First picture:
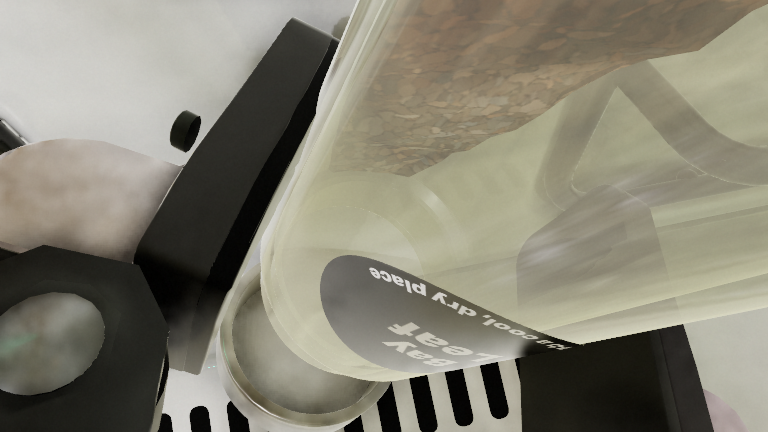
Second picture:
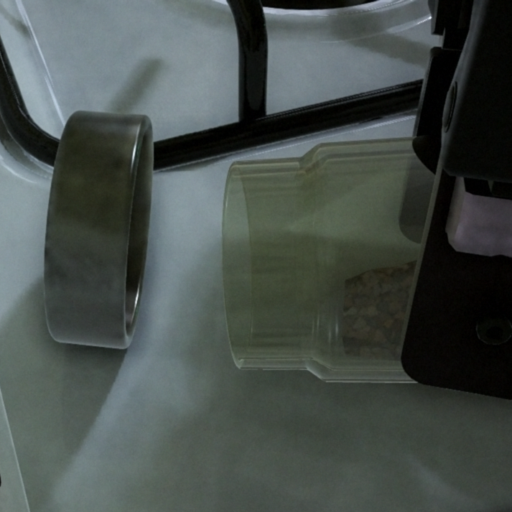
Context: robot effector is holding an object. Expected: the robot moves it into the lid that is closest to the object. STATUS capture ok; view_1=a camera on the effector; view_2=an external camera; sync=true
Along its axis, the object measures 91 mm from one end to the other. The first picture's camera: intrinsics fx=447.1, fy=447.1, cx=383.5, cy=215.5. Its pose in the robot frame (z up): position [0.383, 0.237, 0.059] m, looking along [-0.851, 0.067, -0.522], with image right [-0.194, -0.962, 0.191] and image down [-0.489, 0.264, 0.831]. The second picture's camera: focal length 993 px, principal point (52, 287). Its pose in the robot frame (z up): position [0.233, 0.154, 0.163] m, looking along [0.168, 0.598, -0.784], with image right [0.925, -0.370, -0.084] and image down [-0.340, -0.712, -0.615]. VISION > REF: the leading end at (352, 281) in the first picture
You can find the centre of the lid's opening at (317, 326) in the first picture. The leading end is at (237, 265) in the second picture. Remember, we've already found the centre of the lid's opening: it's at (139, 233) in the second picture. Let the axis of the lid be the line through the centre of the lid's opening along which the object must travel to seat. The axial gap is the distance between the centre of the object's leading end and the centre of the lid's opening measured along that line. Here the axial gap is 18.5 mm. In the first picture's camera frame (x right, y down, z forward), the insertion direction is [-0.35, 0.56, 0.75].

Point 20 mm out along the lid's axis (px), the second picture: (248, 242)
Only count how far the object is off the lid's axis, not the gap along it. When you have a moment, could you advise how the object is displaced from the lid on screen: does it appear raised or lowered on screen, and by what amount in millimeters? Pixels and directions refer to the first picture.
Raised, 3 mm
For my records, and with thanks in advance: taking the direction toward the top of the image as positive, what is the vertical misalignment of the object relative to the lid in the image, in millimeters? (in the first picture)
+3 mm
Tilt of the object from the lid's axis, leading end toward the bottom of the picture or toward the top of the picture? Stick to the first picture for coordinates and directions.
Up
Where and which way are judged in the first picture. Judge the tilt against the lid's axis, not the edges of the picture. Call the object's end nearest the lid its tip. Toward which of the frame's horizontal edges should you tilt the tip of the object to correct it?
Toward the bottom edge
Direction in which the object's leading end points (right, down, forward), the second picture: [-0.95, 0.03, 0.32]
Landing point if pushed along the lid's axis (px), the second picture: (137, 256)
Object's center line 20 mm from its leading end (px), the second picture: (351, 261)
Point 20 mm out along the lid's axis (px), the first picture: (340, 290)
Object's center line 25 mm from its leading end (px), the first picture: (400, 240)
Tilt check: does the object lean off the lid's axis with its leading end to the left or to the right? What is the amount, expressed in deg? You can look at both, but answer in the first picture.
2° left
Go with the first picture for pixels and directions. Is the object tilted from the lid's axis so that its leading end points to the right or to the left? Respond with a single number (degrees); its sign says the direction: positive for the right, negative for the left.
-2
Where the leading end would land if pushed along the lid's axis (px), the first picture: (329, 315)
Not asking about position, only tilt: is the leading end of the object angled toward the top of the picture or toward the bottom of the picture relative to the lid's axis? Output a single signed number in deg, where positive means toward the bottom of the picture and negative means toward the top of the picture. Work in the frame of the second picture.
7
